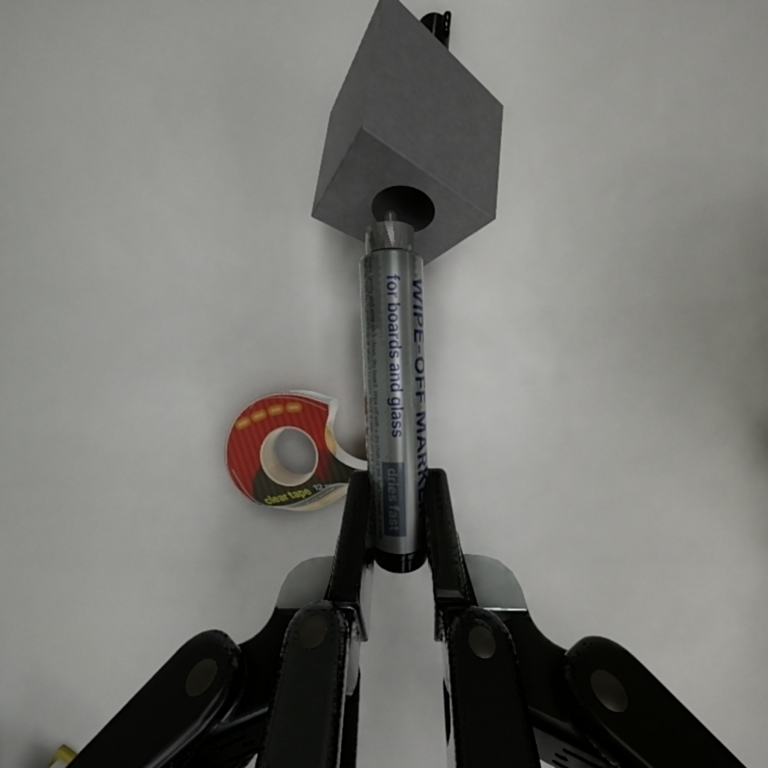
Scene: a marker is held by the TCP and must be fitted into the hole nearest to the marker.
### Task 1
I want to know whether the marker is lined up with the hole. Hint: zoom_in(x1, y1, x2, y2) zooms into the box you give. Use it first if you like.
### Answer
zoom_in(170, 90, 560, 480)
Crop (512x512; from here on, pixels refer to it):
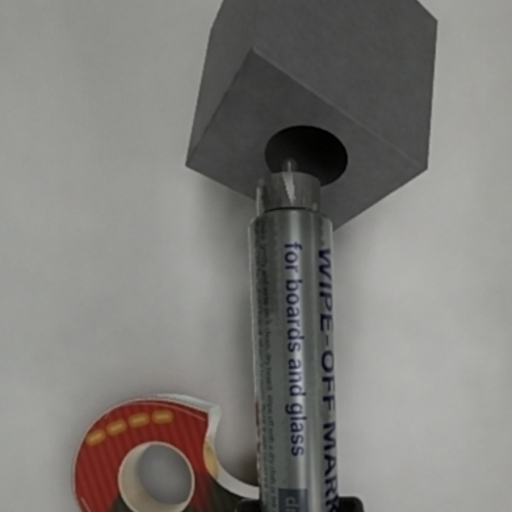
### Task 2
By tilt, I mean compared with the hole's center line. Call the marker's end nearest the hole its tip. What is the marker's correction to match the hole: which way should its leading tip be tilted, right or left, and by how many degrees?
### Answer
Right, 10 degrees
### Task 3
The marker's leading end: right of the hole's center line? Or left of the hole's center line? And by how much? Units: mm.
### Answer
Left, 4 mm
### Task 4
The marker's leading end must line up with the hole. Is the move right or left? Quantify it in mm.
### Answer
Right, 4 mm
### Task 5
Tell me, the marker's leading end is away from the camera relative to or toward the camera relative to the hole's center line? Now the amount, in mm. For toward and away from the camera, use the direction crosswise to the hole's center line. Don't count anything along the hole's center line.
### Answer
Toward, 3 mm
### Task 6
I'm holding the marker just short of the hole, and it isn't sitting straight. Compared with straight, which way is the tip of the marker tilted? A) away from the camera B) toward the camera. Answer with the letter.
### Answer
B
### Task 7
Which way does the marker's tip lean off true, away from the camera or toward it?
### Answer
Toward
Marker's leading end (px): (288, 159)
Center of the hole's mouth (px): (305, 159)
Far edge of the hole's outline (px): (301, 187)
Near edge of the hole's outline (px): (311, 125)
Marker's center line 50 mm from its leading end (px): (295, 385)
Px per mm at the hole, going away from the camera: 3.2
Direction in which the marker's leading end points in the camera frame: [-0.04, -1.00, -0.07]
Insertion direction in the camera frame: [0.12, -0.98, 0.17]
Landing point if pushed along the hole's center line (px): (289, 146)
